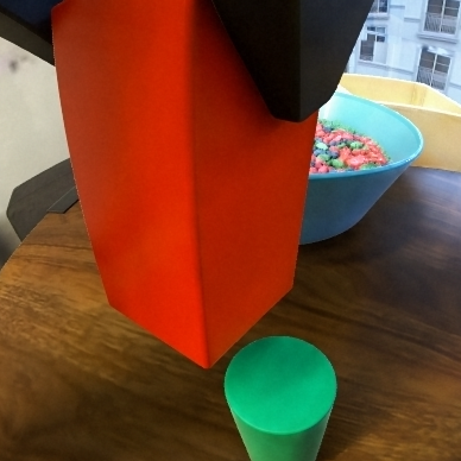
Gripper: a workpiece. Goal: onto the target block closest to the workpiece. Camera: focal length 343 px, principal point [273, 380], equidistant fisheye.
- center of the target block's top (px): [280, 380]
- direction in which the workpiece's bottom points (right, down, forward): [-0.09, 0.59, 0.80]
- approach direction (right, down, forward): [0.02, 0.47, 0.88]
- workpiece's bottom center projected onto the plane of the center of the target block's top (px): [217, 352]

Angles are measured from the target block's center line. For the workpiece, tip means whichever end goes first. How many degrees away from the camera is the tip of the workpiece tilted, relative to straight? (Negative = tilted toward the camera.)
-7°

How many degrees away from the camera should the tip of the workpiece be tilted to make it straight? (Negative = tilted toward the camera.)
7°

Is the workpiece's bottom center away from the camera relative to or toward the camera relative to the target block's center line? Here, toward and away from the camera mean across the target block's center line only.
away

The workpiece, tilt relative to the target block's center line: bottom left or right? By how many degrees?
8° left

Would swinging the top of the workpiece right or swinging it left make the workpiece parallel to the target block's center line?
left
